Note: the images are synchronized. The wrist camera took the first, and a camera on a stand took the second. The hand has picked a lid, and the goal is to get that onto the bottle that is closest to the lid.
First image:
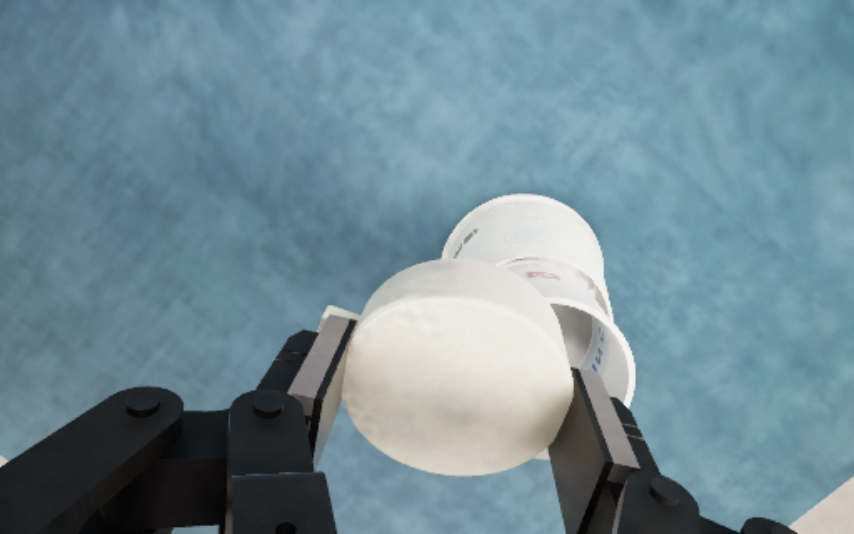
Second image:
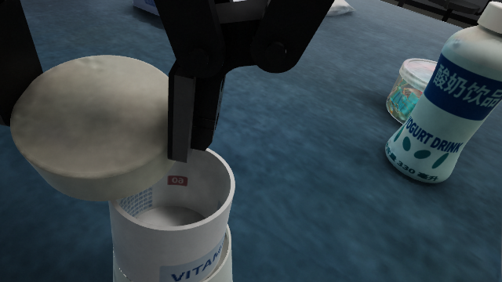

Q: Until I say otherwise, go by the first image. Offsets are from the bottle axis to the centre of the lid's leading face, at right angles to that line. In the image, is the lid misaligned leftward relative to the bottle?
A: Yes

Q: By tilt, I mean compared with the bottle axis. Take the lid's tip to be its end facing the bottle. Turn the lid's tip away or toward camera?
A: away

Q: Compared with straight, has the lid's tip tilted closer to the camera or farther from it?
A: Closer to the camera.

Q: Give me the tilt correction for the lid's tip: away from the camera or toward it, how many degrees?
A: Away from the camera, 16°

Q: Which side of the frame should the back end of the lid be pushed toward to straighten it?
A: Right

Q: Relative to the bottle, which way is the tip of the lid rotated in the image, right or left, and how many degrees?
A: Right, 6 degrees

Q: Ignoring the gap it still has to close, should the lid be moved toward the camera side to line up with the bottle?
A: No
